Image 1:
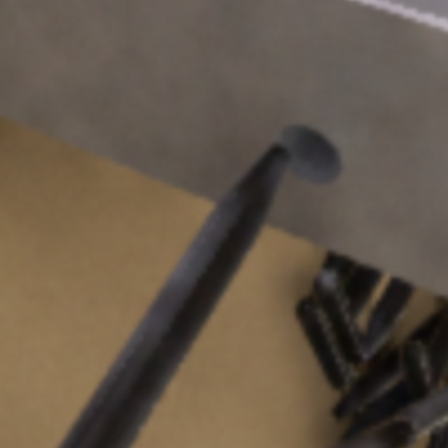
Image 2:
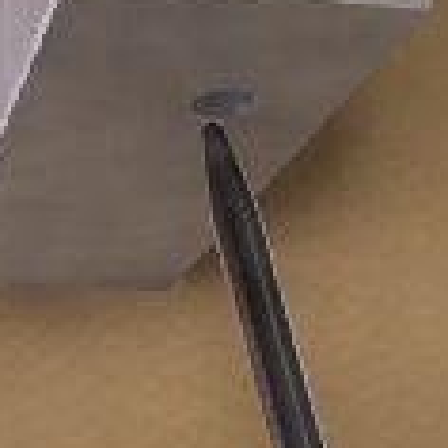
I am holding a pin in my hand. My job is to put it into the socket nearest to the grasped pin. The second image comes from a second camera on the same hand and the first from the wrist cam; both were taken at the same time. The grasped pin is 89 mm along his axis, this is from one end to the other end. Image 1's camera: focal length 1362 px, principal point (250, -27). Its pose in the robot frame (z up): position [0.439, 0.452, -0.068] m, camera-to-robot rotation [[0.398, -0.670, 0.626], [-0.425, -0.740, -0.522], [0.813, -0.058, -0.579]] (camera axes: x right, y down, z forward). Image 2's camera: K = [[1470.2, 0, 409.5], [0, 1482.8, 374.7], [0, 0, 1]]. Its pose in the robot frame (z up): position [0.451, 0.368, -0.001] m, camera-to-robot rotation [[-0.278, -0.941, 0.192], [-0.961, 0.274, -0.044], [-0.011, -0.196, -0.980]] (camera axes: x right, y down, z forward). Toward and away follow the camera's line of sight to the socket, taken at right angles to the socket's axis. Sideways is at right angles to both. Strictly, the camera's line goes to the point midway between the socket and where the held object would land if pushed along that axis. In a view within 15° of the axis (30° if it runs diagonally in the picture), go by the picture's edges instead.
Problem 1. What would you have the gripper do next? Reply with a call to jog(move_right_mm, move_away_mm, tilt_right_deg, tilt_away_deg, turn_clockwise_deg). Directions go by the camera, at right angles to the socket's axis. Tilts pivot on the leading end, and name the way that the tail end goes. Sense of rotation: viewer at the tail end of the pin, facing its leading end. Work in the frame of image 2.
jog(1.7, -1.5, -10, -5, 0)
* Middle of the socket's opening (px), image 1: (308, 155)
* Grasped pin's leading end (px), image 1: (282, 147)
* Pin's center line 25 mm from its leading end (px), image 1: (139, 377)
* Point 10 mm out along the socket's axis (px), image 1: (258, 227)
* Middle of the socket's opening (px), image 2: (225, 104)
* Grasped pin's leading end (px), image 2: (210, 123)
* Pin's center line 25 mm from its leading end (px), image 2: (276, 369)
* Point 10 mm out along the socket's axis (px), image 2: (234, 202)
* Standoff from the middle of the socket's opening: 1.3 mm
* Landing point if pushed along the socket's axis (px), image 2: (208, 111)
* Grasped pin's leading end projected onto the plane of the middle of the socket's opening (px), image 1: (289, 139)
